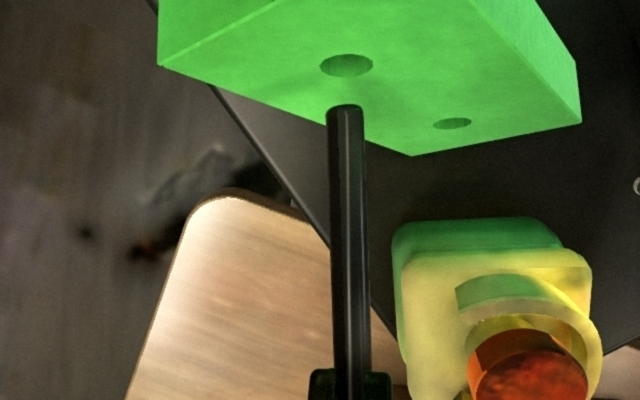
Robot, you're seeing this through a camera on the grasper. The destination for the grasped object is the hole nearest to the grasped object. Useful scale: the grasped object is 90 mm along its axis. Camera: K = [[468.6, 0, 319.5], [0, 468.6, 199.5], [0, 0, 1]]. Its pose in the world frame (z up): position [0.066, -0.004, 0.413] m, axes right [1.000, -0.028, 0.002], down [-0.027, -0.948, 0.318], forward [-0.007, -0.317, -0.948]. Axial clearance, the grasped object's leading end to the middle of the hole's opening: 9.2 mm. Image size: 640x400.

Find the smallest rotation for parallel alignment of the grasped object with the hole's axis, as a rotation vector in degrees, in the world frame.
[-9, 0, -1]

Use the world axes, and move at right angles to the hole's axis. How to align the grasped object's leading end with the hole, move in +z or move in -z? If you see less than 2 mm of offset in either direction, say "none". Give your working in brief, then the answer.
Move right ≈ 0.8 mm, along [1.00, 0.03, 0.05]
Move away from the camera ≈ -2.9 mm, along [0.06, -0.46, -0.89]
z: 0.8 × 0.05 + -2.9 × -0.89 = 2.6 mm
So: +z

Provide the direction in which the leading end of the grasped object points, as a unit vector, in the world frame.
[-0.01, 0.95, -0.31]

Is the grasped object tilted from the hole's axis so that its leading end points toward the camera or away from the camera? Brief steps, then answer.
If it were straight, the grasped object would be seen about 70° from end-on
It's seen about 79° from end-on
Its tail end leans 79 - 70 = 9° away from the camera, so its leading end points toward the camera
So: toward

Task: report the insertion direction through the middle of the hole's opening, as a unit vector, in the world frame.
[0.00, 0.89, -0.46]

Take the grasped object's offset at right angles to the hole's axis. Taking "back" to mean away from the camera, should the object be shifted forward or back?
forward

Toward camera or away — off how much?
2.9 mm away from the camera.
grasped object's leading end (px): [344, 105]
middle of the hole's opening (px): [346, 66]
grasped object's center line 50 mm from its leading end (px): [351, 303]
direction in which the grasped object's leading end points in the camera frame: [-0.04, -1.00, -0.01]
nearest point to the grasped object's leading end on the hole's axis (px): [347, 101]
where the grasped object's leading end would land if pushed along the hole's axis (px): [343, 71]
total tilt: 9°
